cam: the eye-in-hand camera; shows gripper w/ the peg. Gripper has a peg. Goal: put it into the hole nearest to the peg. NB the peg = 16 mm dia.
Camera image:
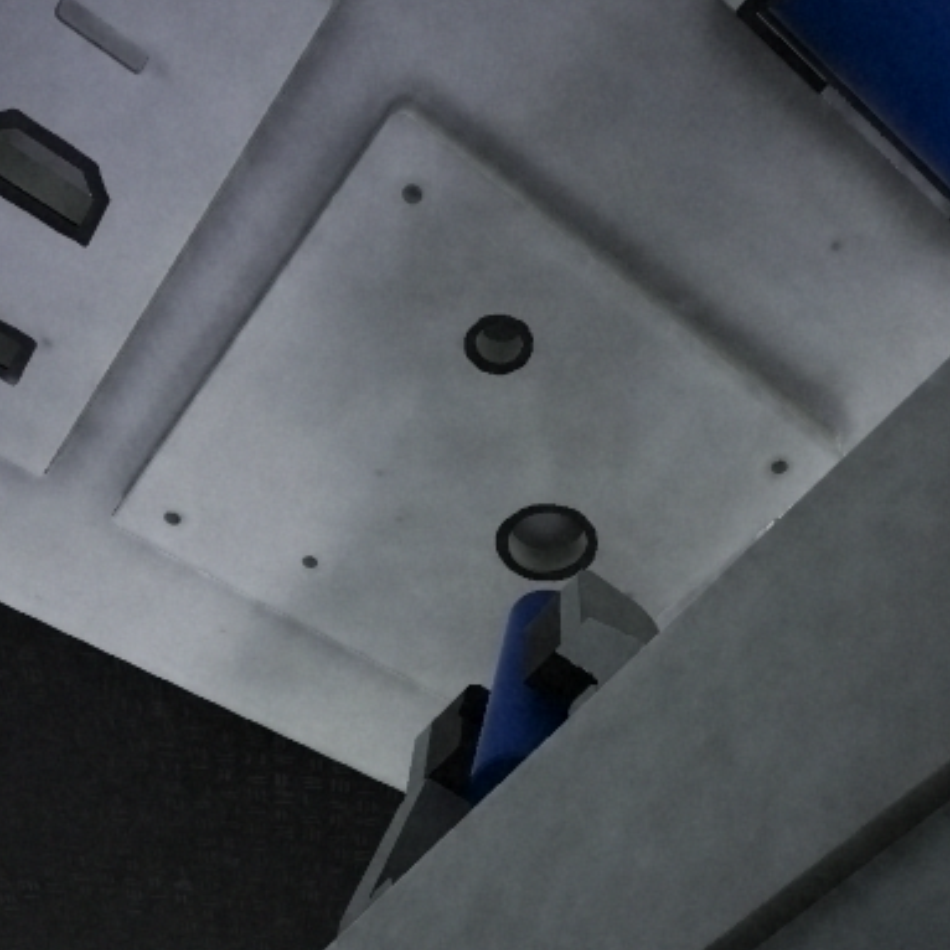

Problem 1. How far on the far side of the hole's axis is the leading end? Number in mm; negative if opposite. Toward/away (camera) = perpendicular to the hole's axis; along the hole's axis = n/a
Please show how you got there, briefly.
Leading end at [548, 625], hole at [547, 543]
Gap along the axis ≈ 24.1 mm
Pushed straight in, it lands at [548, 544]
Its miss has a component of 0.3 px away from the camera
Scale that way ≈ 3.55 px/mm
Offset = 0.3 / 3.55 = 0.1 mm
Answer: +0.1
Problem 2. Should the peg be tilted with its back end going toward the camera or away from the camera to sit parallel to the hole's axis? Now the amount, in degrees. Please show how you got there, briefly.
Leading end at [548, 625]
30 mm back along its center line: [534, 719]
If it were straight, that would be at [549, 755]
The difference has a component of 30.0 px toward the camera
At about 3.93 px/mm, that's 30.0 / 3.93 = 7.6 mm
Its back end leans asin(7.6 / 30) = 15° that way, so its leading end points away from the camera
Answer: Away, 15 deg
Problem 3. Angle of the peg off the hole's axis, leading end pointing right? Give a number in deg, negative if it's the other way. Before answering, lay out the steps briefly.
Leading end at [548, 625]
30 mm back along its center line: [534, 719]
If it were straight, that would be at [549, 755]
The difference has a component of 14.8 px left
At about 6.05 px/mm, that's 14.8 / 6.05 = 2.4 mm
Its back end leans asin(2.4 / 30) = 5° that way, so its leading end points right
Answer: +5
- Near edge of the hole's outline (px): [547, 512]
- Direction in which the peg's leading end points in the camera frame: [0.10, -0.33, 0.94]
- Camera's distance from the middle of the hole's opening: 19.9 cm
